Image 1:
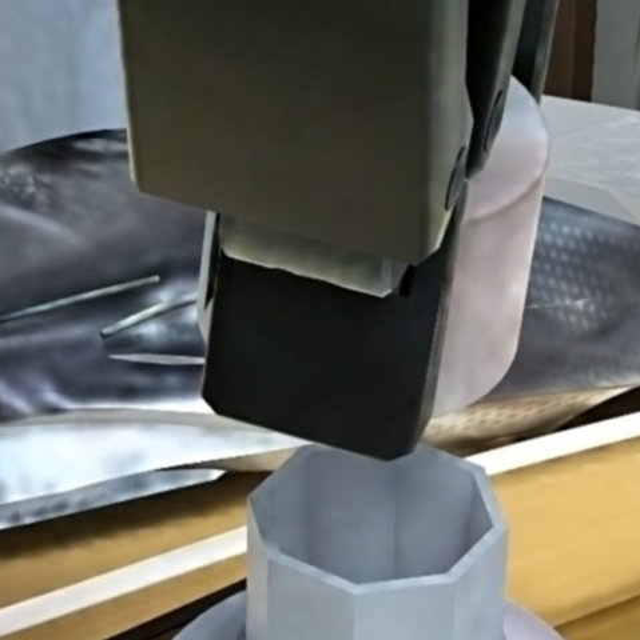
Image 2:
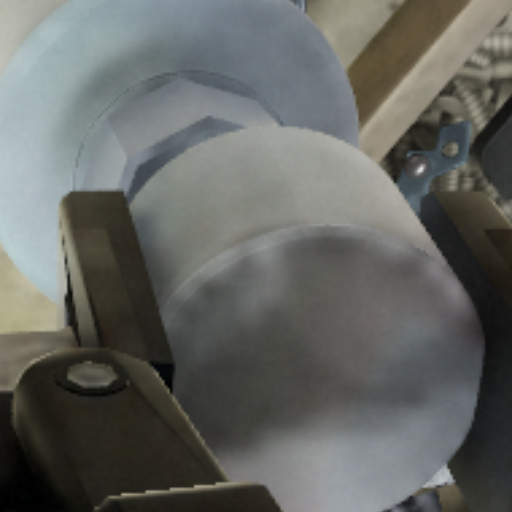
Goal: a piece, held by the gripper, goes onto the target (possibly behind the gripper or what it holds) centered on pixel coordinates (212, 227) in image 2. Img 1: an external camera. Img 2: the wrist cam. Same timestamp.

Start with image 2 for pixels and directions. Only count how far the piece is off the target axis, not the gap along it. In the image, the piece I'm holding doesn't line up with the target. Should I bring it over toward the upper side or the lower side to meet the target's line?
lower
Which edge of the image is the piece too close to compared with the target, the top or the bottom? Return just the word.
top
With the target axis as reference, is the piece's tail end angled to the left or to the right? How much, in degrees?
Left, 1.4°
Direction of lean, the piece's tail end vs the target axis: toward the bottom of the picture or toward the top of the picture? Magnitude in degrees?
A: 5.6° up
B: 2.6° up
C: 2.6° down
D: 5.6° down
D
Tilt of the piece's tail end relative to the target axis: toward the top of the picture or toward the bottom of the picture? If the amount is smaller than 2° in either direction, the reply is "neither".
Down
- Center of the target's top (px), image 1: (377, 512)
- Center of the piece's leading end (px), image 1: (357, 322)
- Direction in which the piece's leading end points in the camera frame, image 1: [-0.12, 0.79, 0.60]
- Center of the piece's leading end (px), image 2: (260, 270)
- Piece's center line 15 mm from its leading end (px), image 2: (288, 336)
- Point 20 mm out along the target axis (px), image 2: (247, 285)
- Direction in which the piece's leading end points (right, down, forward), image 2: [-0.01, -0.45, 0.89]
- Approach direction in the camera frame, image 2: [-0.04, -0.36, 0.93]
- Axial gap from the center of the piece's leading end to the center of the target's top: 23.1 mm
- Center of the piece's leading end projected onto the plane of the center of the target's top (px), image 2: (218, 204)
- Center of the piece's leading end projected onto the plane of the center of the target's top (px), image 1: (352, 504)
